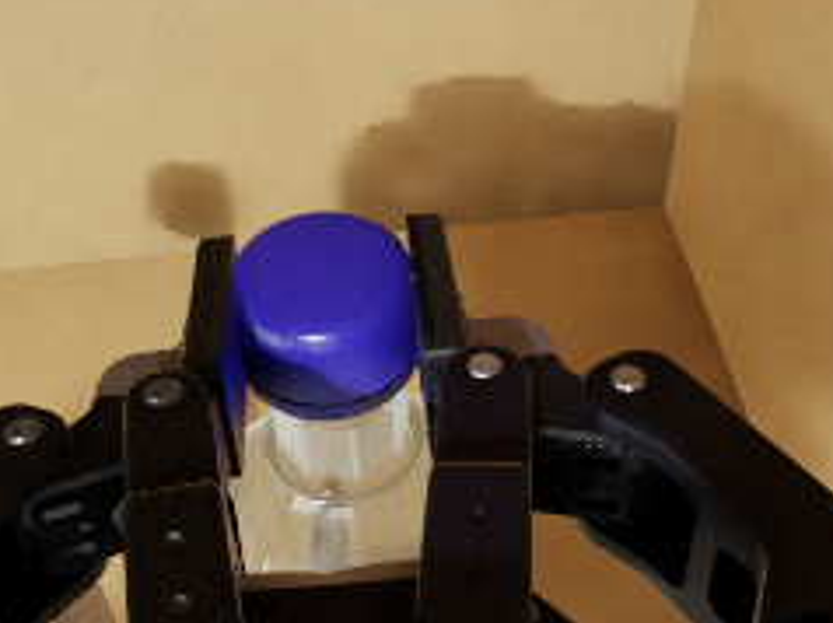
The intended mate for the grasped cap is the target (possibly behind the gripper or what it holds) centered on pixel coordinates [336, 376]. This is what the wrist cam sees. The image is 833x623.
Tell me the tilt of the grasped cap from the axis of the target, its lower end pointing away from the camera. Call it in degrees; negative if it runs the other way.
0
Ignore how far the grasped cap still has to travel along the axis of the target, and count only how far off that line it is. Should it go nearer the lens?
No
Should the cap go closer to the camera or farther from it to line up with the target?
Farther
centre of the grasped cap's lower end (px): (330, 349)
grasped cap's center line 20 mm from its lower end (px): (319, 265)
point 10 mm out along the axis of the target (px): (332, 340)
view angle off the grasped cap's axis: 41°
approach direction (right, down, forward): [0.05, 0.72, 0.69]
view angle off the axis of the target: 39°
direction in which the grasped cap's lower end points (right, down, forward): [0.05, 0.73, 0.68]
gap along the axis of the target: 13.0 mm
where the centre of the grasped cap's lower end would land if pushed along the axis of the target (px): (335, 395)
